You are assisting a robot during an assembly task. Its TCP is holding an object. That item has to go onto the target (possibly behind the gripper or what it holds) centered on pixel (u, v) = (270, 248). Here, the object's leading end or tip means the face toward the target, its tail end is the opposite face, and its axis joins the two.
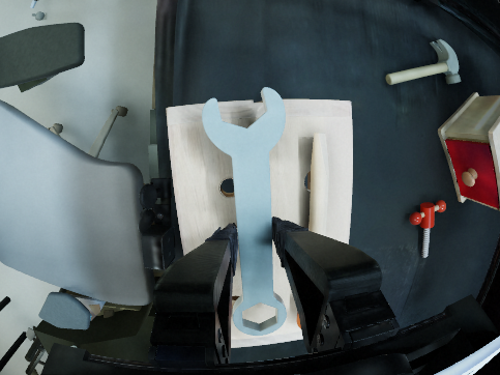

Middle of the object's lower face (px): (255, 230)
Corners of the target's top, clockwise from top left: (164, 107), (352, 100), (335, 332), (203, 349)
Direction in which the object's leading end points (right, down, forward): [-0.05, -0.25, 0.97]
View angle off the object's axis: 22°
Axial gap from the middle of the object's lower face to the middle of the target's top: 21 mm
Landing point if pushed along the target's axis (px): (251, 218)
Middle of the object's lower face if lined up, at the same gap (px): (275, 261)
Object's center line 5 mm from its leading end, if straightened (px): (256, 233)
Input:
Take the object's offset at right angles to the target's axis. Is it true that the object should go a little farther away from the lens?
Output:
Yes
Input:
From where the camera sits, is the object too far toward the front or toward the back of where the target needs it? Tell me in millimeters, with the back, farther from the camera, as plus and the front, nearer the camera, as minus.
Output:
-26 mm
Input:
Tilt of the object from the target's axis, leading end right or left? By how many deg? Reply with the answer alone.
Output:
Right, 1°
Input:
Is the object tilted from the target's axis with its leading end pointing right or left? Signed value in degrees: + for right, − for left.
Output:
1
